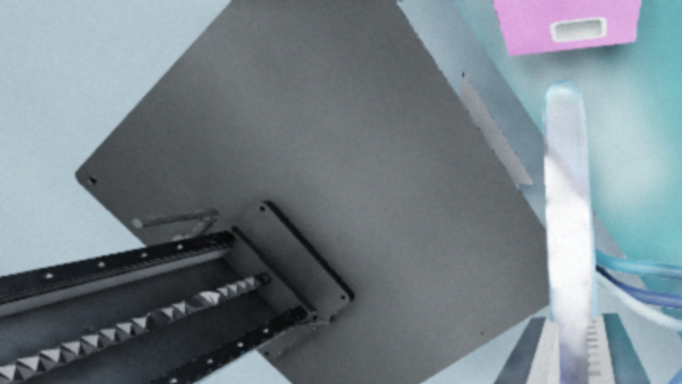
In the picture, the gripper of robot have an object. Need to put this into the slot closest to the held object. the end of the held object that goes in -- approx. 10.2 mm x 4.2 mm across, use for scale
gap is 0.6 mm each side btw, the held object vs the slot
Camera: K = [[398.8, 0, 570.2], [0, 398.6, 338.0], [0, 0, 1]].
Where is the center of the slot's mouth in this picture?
[578, 30]
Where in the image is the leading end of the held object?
[561, 84]
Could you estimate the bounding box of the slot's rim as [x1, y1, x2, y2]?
[554, 18, 602, 40]
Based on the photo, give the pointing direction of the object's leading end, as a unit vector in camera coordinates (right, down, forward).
[-0.06, -1.00, 0.00]
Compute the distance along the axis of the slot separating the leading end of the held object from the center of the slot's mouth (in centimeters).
1.5 cm
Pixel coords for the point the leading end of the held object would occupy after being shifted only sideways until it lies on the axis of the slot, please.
[582, 90]
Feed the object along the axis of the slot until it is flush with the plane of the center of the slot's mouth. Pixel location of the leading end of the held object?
[557, 22]
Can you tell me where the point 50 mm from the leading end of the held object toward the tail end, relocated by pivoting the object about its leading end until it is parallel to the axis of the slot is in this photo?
[576, 295]
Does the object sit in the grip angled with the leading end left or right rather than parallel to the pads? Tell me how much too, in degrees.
0°
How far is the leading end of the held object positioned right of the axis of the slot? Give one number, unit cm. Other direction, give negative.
-0.5
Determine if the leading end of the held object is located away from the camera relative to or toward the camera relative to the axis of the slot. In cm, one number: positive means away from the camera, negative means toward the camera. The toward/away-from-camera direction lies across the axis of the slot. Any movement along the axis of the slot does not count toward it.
-0.3
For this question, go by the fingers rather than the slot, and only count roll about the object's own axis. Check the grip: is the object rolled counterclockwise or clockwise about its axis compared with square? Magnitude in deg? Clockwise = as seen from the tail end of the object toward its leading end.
counterclockwise, 10°
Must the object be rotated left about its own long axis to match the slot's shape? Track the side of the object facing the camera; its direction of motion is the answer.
no
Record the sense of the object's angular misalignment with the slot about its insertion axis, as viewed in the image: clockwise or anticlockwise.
anticlockwise
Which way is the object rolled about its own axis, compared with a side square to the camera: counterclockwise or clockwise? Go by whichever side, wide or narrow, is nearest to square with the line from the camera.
counterclockwise
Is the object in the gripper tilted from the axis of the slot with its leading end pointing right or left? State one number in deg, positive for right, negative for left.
1
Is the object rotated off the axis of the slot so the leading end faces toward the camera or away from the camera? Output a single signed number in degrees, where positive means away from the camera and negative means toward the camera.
1
